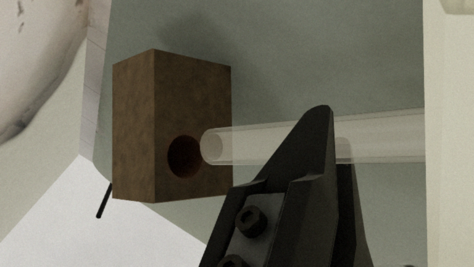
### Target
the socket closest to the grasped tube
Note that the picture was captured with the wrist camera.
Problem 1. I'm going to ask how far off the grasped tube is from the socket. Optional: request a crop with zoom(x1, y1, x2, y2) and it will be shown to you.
zoom(160, 60, 350, 250)
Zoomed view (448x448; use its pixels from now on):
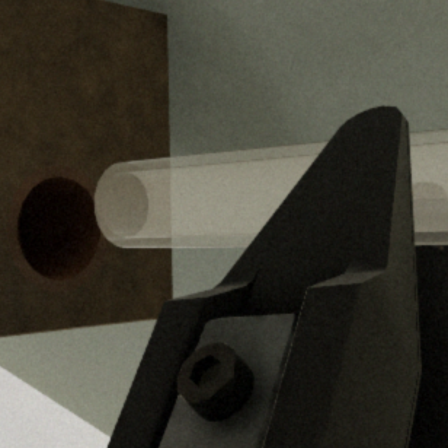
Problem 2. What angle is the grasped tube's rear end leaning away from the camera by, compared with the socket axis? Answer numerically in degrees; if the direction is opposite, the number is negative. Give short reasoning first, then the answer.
If it were straight, the grasped tube would be seen about 41° from end-on
It's seen about 45° from end-on
Its rear end leans 45 - 41 = 4° away from the camera, so its leading end points toward the camera
=> +4
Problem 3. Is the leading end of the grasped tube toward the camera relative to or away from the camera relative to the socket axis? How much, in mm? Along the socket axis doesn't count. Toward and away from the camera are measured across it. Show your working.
Leading end at [125, 204], socket at [60, 228]
Gap along the axis ≈ 7.2 mm
Pushed straight in, it lands at [95, 206]
Its miss has a component of 35.6 px away from the camera
Scale that way ≈ 5.14 px/mm
Offset = 35.6 / 5.14 = 6.9 mm
=> away, 6.9 mm
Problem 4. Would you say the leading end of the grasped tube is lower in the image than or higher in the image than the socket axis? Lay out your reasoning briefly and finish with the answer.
Leading end at [125, 204], socket at [60, 228]
Gap along the axis ≈ 7.2 mm
Pushed straight in, it lands at [95, 206]
Its miss has a component of 20.3 px up in the image
Scale that way ≈ 6.54 px/mm
Offset = 20.3 / 6.54 = 3.1 mm
=> higher
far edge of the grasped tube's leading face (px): [155, 203]
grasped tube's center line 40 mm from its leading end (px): [360, 191]
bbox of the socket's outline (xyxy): [17, 176, 100, 280]
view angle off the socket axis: 37°
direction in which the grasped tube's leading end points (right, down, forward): [-0.75, 0.06, 0.66]
